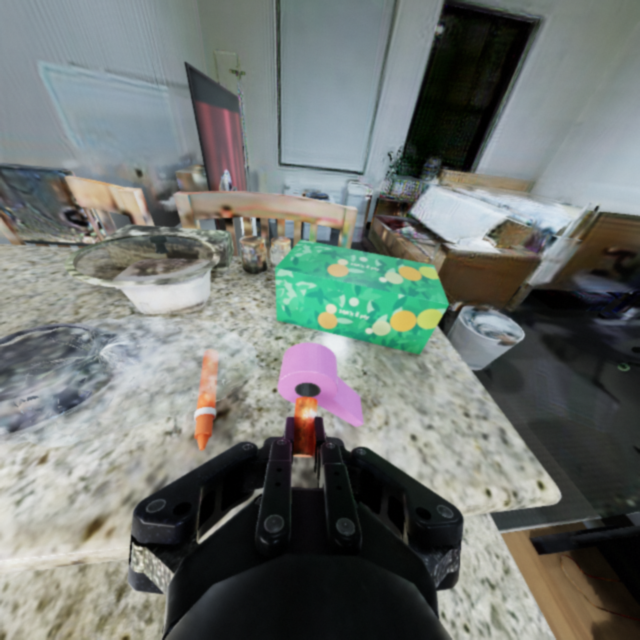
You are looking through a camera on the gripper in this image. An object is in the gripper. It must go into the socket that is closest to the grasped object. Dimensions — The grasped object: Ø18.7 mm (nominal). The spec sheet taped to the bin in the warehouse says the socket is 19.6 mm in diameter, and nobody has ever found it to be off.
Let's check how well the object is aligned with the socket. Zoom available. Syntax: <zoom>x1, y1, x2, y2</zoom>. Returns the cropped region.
<zoom>240, 380, 340, 480</zoom>
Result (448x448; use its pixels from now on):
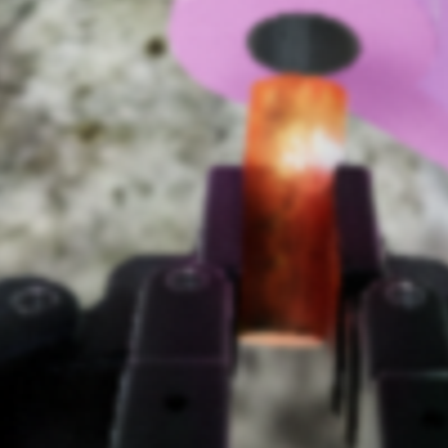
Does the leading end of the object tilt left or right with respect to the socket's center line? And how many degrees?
0 degrees
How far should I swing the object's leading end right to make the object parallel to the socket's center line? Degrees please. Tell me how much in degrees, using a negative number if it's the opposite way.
0
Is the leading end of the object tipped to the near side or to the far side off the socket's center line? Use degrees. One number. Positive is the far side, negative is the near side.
-12
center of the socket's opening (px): (303, 45)
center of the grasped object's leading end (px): (299, 92)
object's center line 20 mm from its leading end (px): (290, 205)
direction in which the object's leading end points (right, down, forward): [0.04, -0.78, 0.62]
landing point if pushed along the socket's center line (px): (302, 51)
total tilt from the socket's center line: 12 degrees
